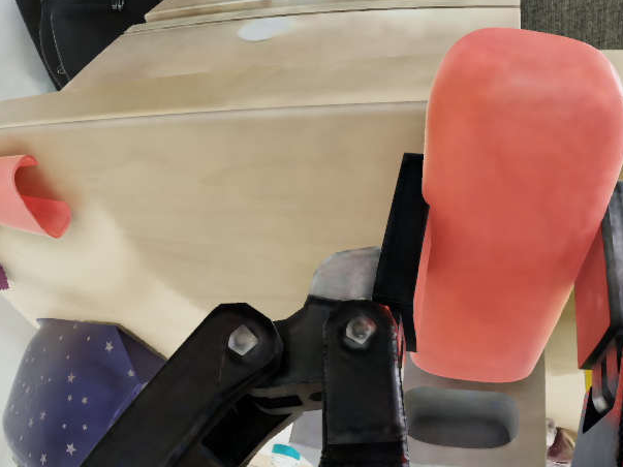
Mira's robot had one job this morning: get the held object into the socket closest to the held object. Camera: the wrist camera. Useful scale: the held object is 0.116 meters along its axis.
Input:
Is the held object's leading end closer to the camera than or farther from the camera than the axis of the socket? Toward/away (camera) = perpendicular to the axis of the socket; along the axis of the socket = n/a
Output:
Farther
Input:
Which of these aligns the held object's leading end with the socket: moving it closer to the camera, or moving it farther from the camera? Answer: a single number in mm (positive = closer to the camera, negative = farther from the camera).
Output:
17.9
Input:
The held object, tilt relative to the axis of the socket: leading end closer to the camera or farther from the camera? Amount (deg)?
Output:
Farther, 3°
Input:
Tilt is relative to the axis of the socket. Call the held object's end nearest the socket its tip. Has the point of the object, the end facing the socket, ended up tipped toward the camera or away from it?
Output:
Away from it
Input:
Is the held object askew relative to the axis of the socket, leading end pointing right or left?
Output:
Left
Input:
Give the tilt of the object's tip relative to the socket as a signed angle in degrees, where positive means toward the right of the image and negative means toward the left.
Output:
-4°
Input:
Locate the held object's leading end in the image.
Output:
[472, 351]
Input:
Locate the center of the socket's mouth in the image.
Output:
[458, 418]
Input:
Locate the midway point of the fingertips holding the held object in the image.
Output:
[509, 192]
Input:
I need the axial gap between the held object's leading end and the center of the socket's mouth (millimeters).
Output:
18.8 mm
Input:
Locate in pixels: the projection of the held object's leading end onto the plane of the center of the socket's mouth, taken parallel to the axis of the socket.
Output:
[471, 373]
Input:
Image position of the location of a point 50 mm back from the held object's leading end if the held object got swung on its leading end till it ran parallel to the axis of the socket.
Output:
[477, 266]
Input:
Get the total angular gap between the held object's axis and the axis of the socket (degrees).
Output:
5°
